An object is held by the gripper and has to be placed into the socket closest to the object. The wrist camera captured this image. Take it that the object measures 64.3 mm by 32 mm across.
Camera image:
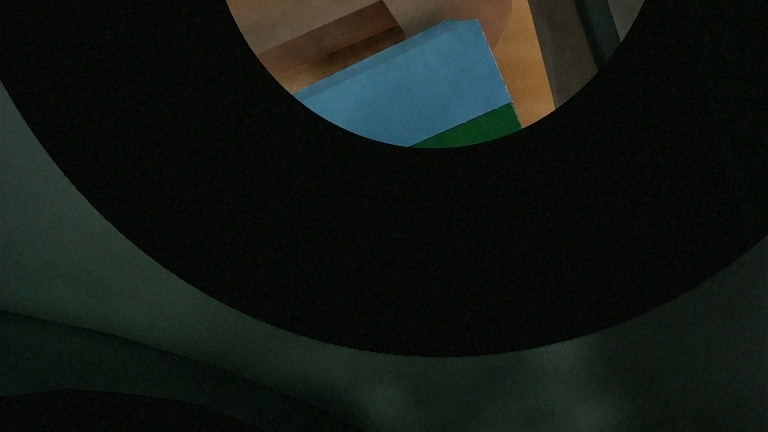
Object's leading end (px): (351, 103)
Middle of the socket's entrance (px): (268, 91)
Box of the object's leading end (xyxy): [204, 10, 488, 175]
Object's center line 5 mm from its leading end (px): (357, 122)
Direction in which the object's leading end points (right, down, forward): [-0.27, -0.89, 0.38]
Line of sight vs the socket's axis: 65°
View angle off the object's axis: 58°
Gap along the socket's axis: 6.8 mm
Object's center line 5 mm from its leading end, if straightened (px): (357, 123)
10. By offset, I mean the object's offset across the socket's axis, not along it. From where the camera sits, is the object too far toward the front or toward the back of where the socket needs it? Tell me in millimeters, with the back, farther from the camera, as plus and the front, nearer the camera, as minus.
+2.5 mm
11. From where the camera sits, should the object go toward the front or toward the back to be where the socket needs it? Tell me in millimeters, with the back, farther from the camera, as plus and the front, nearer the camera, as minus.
-2.5 mm
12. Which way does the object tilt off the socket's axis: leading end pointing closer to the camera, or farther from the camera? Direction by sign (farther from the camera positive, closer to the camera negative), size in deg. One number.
10
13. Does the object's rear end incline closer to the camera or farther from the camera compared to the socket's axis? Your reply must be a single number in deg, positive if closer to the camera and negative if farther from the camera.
10
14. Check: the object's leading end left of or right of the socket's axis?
Right
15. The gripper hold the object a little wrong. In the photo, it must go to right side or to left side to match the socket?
Left side
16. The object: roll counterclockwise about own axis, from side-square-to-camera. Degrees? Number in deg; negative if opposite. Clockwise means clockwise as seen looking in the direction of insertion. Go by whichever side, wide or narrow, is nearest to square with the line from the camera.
14
